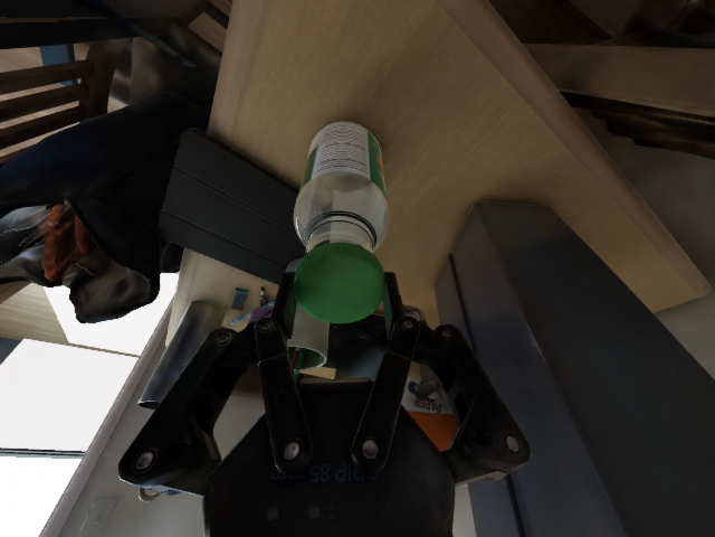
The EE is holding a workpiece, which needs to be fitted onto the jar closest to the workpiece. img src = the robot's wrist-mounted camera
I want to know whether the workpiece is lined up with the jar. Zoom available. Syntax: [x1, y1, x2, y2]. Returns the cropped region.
[280, 210, 420, 350]
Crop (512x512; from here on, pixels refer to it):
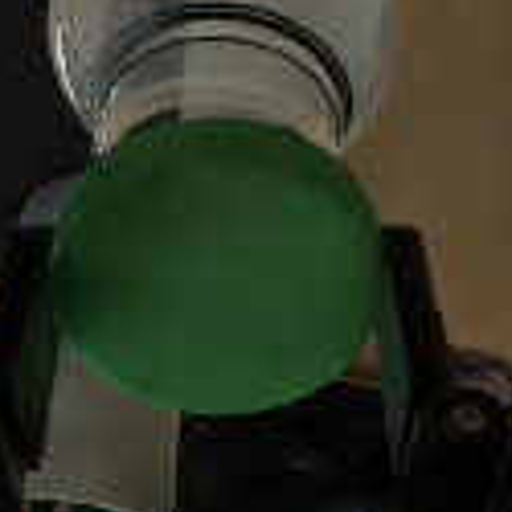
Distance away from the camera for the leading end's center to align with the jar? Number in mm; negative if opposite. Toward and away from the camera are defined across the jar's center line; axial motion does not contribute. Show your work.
Leading end at x=219, y=258, jar at x=216, y=187
Gap along the axis ≈ 20.2 mm
Pushed straight on, it lands at x=224, y=177
Its miss has a component of 10.5 px toward the camera
Scale that way ≈ 3.39 px/mm
Offset = 10.5 / 3.39 = 3.1 mm
So: 3.1
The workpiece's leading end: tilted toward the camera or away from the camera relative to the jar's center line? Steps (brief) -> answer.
If it were straight, the workpiece would be seen about 53° from end-on
It's seen about 39° from end-on
Its back end leans 53 - 39 = 14° toward the camera, so its leading end points away from the camera
So: Away
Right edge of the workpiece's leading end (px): x=381, y=266
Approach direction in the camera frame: [0.00, -0.76, 0.65]
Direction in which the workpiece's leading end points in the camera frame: [-0.03, -0.58, 0.81]
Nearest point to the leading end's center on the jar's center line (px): x=211, y=268
